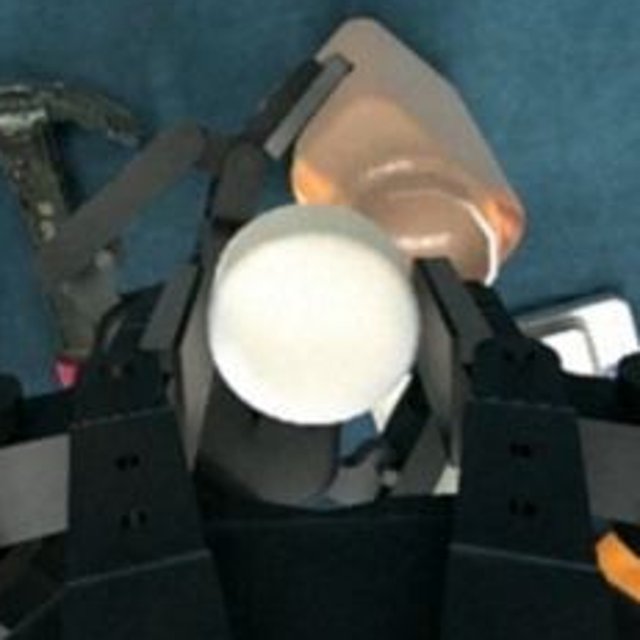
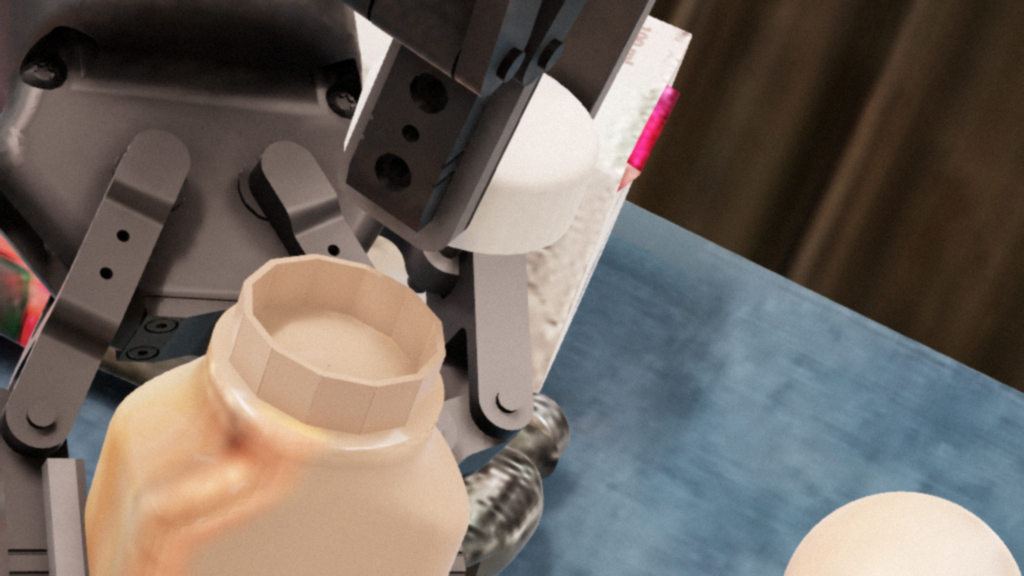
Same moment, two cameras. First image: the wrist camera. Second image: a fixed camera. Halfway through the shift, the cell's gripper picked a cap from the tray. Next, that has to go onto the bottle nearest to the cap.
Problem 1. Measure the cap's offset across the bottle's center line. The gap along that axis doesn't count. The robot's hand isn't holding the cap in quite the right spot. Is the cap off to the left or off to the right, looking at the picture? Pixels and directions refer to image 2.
It's off to the right.

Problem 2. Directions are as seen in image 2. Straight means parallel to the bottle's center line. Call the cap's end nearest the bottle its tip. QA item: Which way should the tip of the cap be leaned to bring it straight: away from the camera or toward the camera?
The tip should be leaned 3.2° toward the camera.

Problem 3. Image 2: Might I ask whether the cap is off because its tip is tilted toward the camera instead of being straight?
No

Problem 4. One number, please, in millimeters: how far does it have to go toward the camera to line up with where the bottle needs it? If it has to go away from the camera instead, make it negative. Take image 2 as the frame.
+22.0 mm

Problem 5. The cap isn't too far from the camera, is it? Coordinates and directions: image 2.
Yes, it is.

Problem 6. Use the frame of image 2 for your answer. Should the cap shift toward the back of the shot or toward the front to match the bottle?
Toward the front
